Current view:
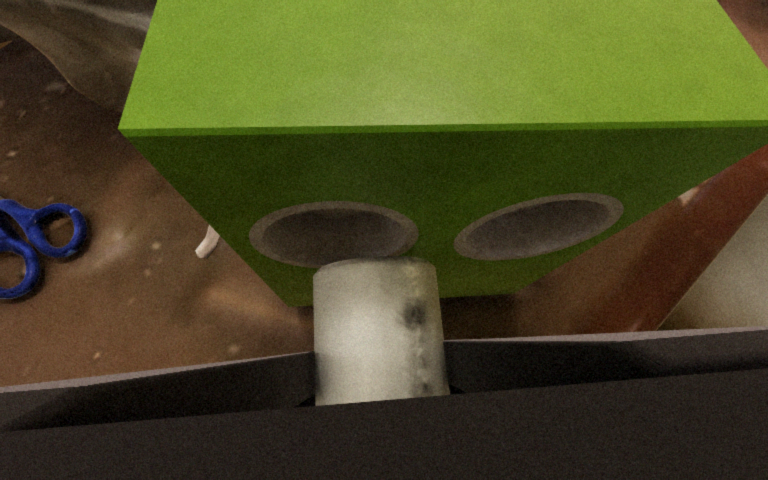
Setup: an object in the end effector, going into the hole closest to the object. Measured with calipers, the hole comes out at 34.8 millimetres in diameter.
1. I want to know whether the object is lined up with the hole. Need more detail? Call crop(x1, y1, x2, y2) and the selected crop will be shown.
crop(120, 90, 500, 470)
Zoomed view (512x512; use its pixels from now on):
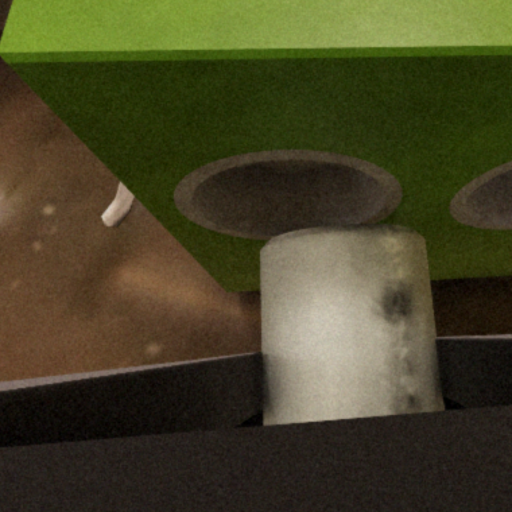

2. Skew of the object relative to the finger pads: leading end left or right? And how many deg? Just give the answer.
0 deg

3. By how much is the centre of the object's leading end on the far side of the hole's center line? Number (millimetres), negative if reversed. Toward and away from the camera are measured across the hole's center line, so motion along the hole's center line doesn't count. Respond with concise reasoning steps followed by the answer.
Leading end at [342, 240], hole at [292, 205]
Gap along the axis ≈ 3.1 mm
Pushed straight in, it lands at [341, 226]
Its miss has a component of 23.5 px away from the camera
Scale that way ≈ 1.85 px/mm
Offset = 23.5 / 1.85 = 12.7 mm
Answer: 12.7

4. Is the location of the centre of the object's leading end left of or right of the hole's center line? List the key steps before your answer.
Leading end at [342, 240], hole at [292, 205]
Gap along the axis ≈ 3.1 mm
Pushed straight in, it lands at [341, 226]
Its miss has a component of 48.4 px right
Scale that way ≈ 5.06 px/mm
Offset = 48.4 / 5.06 = 9.6 mm
Answer: right

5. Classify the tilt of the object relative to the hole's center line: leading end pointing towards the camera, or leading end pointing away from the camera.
towards

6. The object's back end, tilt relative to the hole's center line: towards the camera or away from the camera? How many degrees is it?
away, 8 deg

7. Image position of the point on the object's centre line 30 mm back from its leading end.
[353, 394]

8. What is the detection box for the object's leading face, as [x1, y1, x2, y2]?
[260, 221, 423, 254]

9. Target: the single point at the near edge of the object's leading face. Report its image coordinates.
[346, 222]

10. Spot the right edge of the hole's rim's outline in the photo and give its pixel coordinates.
[385, 201]

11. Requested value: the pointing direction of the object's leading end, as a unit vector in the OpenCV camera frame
[-0.07, -0.96, 0.26]

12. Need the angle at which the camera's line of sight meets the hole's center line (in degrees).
67 deg

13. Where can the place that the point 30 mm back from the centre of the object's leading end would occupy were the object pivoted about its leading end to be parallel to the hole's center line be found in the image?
[353, 396]

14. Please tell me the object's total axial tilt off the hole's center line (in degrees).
8 deg
